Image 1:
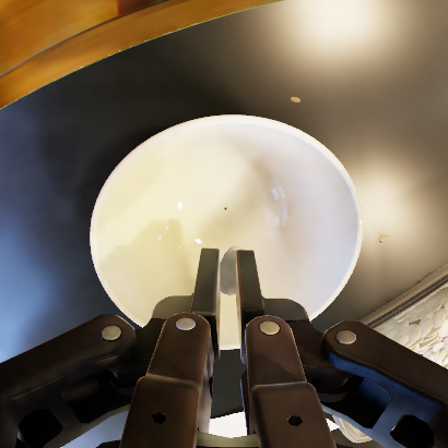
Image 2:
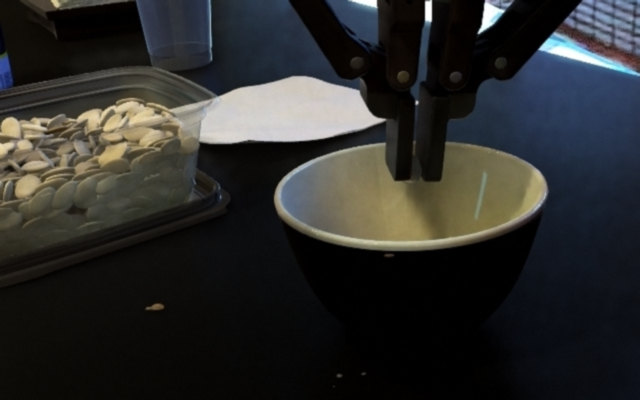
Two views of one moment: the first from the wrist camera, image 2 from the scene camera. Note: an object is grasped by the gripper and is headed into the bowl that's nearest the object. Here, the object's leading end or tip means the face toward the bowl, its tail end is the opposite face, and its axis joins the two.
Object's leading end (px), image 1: (232, 270)
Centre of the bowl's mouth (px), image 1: (232, 260)
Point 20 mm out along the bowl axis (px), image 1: (238, 292)
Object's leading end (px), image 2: (409, 171)
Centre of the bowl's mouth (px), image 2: (408, 184)
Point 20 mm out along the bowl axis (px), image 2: (407, 139)
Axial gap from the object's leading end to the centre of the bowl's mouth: 5.7 mm
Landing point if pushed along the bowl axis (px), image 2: (409, 183)
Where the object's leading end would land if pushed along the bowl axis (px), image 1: (230, 261)
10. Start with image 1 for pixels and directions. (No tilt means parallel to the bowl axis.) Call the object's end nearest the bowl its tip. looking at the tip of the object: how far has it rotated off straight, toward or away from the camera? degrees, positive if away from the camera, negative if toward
+16°
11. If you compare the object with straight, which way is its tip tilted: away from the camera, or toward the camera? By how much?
Away from the camera, 16 degrees
